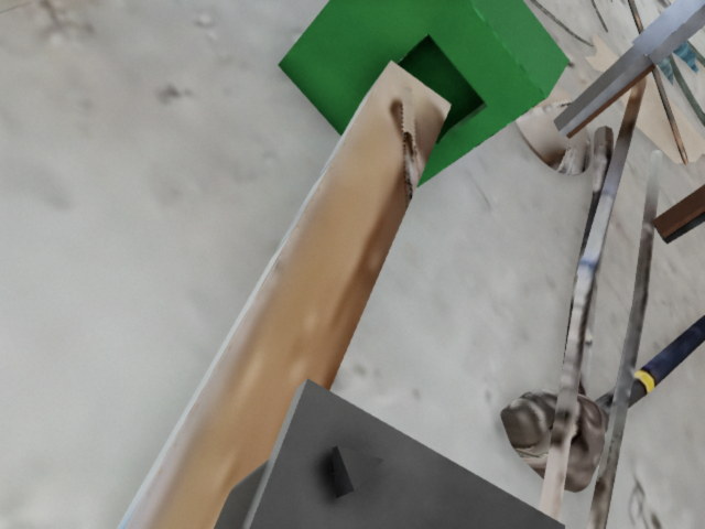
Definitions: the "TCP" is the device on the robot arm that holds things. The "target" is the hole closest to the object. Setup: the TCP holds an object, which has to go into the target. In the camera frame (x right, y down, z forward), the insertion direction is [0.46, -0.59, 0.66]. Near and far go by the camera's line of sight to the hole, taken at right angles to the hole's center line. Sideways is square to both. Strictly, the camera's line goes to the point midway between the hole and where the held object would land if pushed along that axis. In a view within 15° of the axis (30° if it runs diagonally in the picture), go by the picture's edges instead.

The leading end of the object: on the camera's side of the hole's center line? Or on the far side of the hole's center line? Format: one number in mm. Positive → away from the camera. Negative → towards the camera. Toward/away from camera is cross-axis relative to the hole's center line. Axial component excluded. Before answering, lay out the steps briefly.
Leading end at (407, 99), hole at (432, 92)
Gap along the axis ≈ 6.7 mm
Pushed straight in, it lands at (414, 92)
Its miss has a component of 13.1 px away from the camera
Scale that way ≈ 2.43 px/mm
Offset = 13.1 / 2.43 = 5.4 mm
Answer: 5.4
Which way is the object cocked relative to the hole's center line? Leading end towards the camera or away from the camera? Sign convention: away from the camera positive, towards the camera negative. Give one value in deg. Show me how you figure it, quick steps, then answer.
Leading end at (407, 99)
50 mm back along its center line: (355, 192)
If it were straight, that would be at (341, 167)
The difference has a component of 10.4 px away from the camera
At about 2.4 px/mm, that's 10.4 / 2.4 = 4.3 mm
Its tail end leans asin(4.3 / 50) = 5° that way, so its leading end points towards the camera
Answer: -5
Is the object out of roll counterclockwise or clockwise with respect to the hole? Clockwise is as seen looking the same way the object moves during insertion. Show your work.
Across its leading end, its midline runs from (378, 77) to (436, 121)
Matched to the hole, that would run from (380, 74) to (433, 124)
So it's rolled about 8° counterclockwise
Answer: Counterclockwise
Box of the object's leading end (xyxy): [365, 58, 451, 137]
